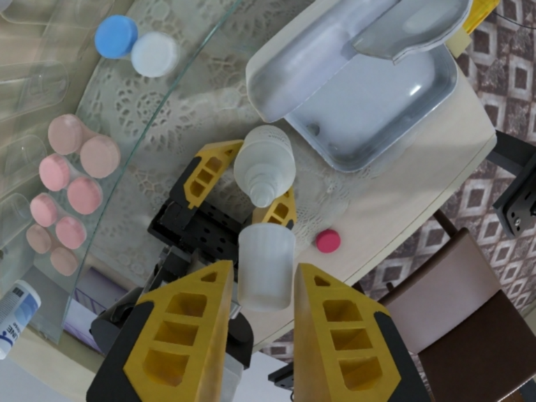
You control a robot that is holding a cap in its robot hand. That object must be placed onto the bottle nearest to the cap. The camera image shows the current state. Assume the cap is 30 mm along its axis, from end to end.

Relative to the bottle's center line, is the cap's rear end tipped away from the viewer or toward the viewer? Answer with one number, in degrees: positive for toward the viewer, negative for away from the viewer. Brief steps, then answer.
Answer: If it were straight, the cap would be seen about 34° from end-on
It's seen about 56° from end-on
Its rear end leans 56 - 34 = 22° away from the viewer, so its leading end points toward the viewer
Answer: -22
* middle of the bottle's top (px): [261, 202]
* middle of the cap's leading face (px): [267, 239]
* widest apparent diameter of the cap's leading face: 57 px
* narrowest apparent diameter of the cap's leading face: 31 px
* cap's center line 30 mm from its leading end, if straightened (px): [265, 287]
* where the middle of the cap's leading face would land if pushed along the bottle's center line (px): [268, 203]
